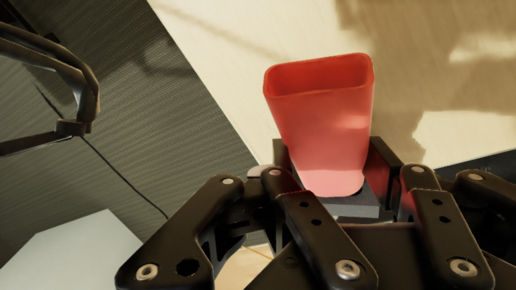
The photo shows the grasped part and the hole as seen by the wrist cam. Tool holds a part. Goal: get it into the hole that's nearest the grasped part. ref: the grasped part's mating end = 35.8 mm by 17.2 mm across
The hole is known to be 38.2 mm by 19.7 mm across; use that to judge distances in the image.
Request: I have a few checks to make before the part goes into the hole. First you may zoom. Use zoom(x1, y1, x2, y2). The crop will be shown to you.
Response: zoom(220, 40, 430, 250)
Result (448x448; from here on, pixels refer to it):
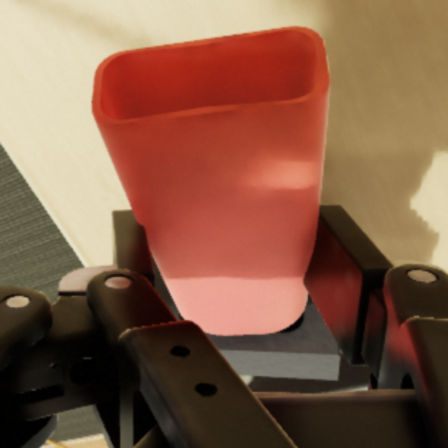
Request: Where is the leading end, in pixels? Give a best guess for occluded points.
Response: (243, 314)
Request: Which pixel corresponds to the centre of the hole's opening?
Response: (240, 302)
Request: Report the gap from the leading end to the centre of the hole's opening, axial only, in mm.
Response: 2 mm
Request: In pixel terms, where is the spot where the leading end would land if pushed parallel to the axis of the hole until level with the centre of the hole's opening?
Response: (244, 317)
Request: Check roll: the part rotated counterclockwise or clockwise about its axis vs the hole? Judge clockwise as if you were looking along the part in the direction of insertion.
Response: counterclockwise
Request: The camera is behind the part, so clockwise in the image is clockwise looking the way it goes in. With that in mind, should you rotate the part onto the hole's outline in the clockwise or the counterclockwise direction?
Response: Rotate it in the clockwise direction.
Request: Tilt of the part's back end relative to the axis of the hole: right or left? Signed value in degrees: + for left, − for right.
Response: 0
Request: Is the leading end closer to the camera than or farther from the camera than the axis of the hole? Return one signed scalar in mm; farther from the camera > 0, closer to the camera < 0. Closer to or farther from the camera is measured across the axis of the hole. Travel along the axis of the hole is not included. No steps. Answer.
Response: -5
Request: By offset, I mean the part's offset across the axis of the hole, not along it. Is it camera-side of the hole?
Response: Yes.
